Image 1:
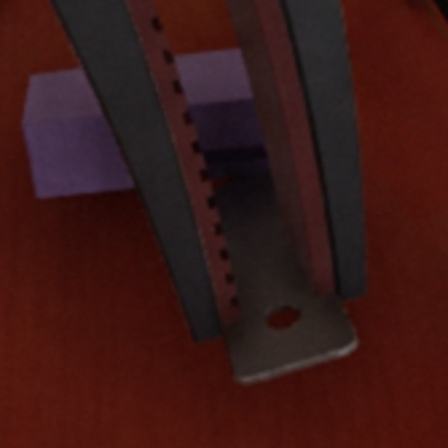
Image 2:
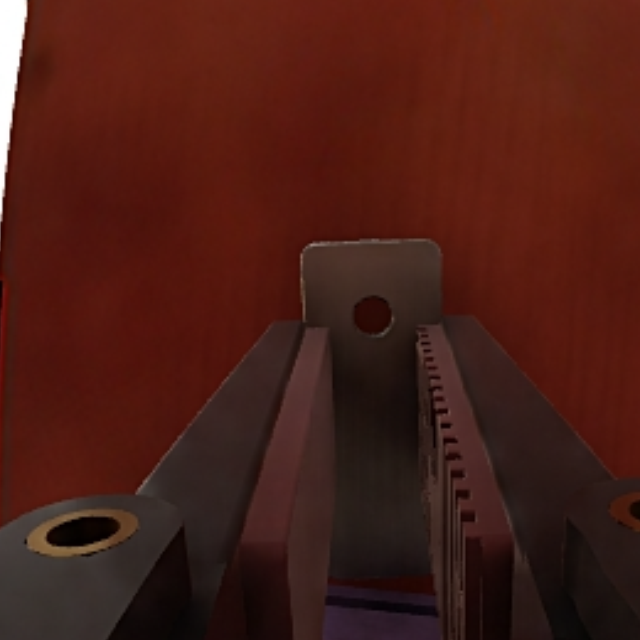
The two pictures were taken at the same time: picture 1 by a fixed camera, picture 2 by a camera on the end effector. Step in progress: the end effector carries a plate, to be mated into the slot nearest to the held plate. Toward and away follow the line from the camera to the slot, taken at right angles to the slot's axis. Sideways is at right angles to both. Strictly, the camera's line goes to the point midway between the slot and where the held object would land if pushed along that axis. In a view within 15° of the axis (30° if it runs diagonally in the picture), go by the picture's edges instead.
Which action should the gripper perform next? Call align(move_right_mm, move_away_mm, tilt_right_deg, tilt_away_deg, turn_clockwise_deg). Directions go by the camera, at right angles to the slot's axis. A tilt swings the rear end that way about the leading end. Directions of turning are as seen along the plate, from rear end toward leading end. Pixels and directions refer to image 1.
align(-0.1, -5.1, -3, -4, 12)

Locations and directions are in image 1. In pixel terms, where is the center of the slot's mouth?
x=218, y=156

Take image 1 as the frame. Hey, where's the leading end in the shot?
x=228, y=185

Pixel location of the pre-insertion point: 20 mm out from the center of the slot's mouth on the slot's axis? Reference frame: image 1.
x=236, y=209

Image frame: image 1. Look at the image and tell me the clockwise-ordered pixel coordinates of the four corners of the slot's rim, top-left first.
x=165, y=155, x=268, y=144, x=269, y=158, x=166, y=168

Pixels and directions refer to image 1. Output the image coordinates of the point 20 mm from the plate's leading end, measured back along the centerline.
x=254, y=247

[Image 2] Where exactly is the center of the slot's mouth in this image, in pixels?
x=386, y=606

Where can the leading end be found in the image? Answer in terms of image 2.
x=382, y=576

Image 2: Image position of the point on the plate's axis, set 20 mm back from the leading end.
x=377, y=445

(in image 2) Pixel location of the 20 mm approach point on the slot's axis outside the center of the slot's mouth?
x=389, y=476

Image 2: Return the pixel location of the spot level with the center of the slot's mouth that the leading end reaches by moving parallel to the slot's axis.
x=382, y=588

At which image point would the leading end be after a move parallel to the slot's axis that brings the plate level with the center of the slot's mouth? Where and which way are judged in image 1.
x=227, y=181
